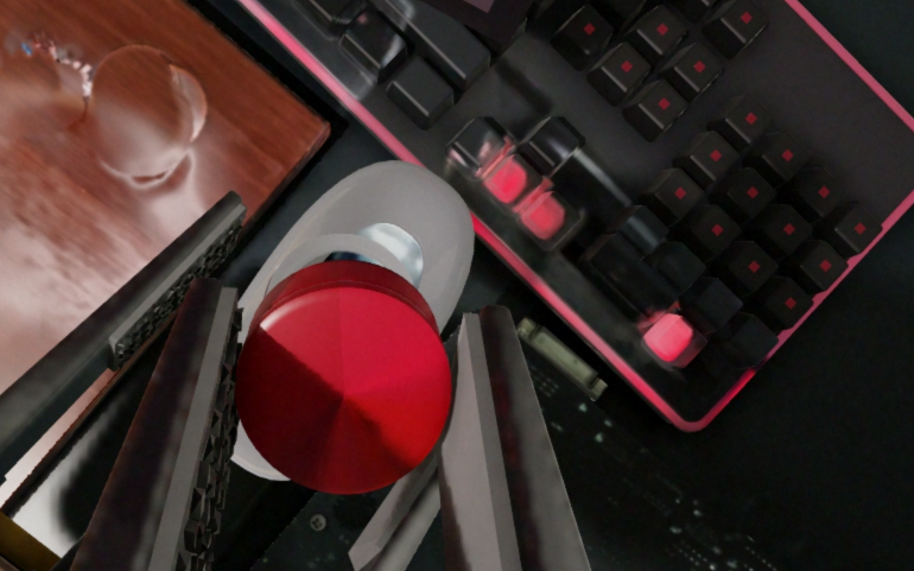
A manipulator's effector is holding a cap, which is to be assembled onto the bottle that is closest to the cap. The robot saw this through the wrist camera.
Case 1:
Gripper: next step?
Tilt the cap's top 16° up in the image, pivoting on its bottom. Move the cap 7.4 mm up in the image. Then guide it straight on.
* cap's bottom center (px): [344, 356]
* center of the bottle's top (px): [341, 310]
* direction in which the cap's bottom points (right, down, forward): [-0.05, -0.27, 0.96]
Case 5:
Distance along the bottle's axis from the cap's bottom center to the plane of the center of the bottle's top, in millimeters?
Can't tell exactly from nearly end-on: roughly 1 to 15 mm. A look from the side would settle it.
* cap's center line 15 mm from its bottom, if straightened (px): [346, 358]
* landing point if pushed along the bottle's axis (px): [344, 355]
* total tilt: 16°
